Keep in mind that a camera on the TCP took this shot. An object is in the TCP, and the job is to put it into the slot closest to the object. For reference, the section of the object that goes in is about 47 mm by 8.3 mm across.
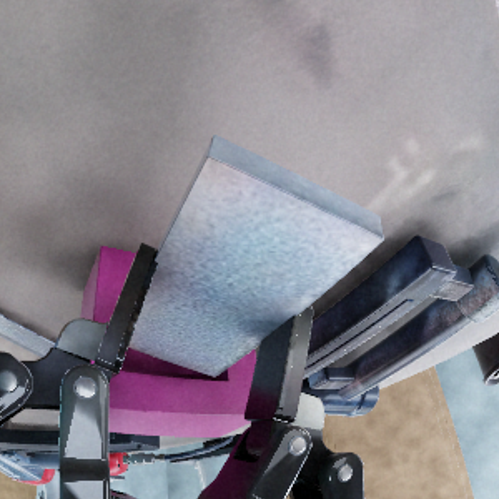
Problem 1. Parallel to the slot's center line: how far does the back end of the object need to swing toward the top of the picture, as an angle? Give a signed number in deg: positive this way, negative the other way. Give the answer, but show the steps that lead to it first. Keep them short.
Leading end at [167, 353]
50 mm back along its center line: [211, 304]
If it were straight, that would be at [218, 296]
The difference has a component of 8.9 px toward the bottom of the picture
At about 2.51 px/mm, that's 8.9 / 2.51 = 3.5 mm
Its back end leans asin(3.5 / 50) = 4° that way, so its leading end points toward the top of the picture
=> 4

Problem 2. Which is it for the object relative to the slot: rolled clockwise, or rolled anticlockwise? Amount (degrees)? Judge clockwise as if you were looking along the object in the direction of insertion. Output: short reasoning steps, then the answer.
Across its leading end, its midline runs from [116, 334] to [216, 369]
Matched to the slot, that would run from [114, 346] to [217, 357]
So it's rolled about 14° clockwise
=> Clockwise, 14°

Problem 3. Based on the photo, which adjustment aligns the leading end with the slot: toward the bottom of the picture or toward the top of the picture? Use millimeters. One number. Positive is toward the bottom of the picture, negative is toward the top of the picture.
1.2

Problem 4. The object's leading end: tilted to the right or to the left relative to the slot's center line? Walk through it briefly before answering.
Leading end at [167, 353]
50 mm back along its center line: [211, 304]
If it were straight, that would be at [218, 296]
The difference has a component of 7.3 px to the left
At about 2.8 px/mm, that's 7.3 / 2.8 = 2.6 mm
Its back end leans asin(2.6 / 50) = 3° that way, so its leading end points to the right
=> Right

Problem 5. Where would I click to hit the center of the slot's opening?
[175, 363]

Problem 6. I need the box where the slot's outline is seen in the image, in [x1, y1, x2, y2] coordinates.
[117, 341, 228, 381]

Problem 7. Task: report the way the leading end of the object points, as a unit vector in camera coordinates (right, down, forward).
[-0.36, 0.64, 0.67]

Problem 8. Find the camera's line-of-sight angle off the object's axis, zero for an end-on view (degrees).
26°

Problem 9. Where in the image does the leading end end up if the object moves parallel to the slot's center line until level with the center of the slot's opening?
[162, 358]

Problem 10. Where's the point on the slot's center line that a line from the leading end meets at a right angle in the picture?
[181, 358]
